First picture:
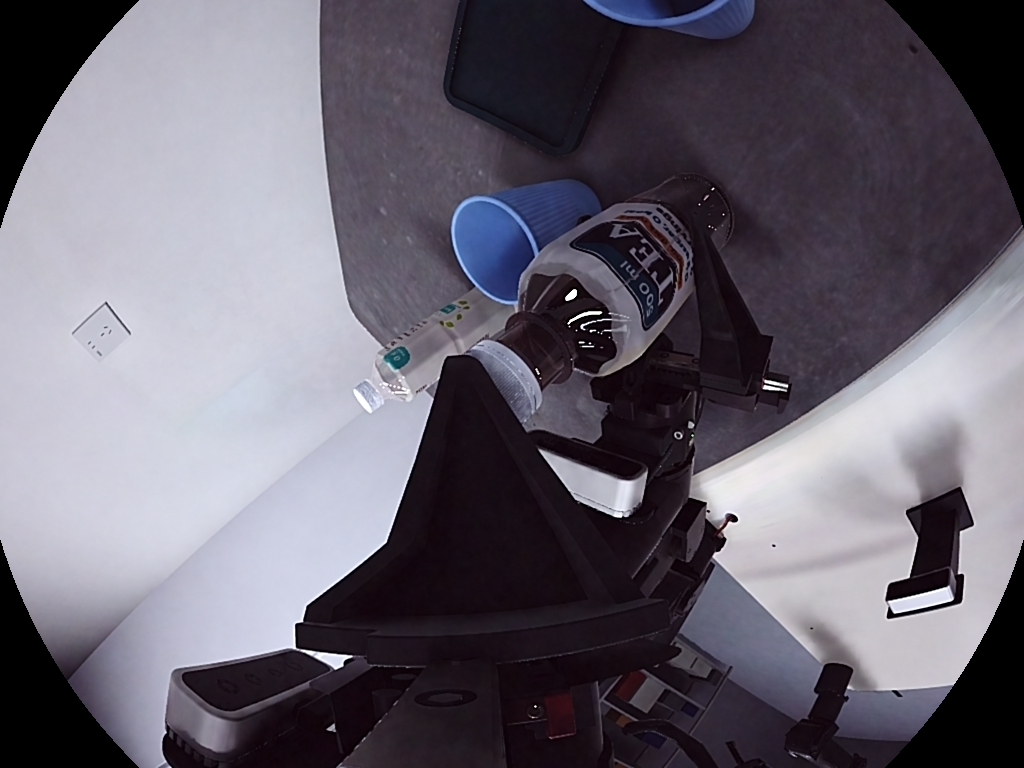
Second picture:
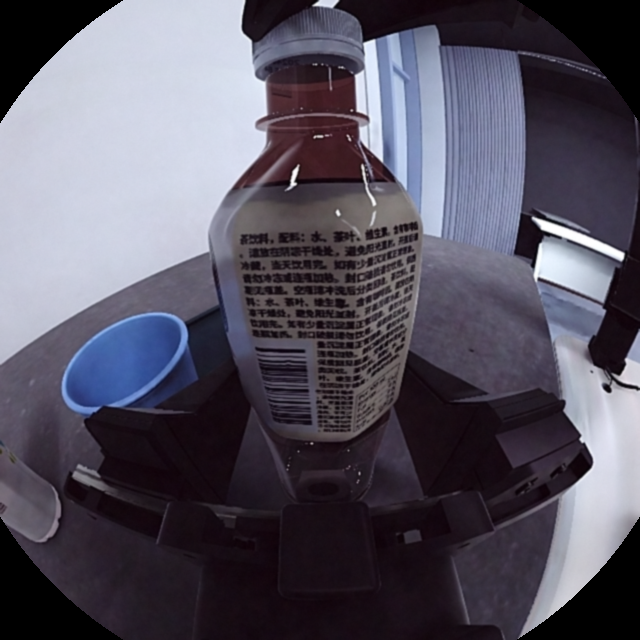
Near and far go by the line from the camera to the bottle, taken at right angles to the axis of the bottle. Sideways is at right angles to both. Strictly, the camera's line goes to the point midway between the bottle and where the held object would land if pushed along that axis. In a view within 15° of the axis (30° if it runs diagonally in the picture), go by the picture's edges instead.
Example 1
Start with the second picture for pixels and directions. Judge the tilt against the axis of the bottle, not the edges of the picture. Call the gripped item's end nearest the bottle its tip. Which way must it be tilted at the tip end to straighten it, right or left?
left
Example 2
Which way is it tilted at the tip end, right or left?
right
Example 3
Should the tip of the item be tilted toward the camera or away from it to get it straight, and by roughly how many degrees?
Toward the camera, 3°
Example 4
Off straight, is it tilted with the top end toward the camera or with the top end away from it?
Top toward
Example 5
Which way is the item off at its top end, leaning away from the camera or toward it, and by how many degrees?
Toward the camera, 3°
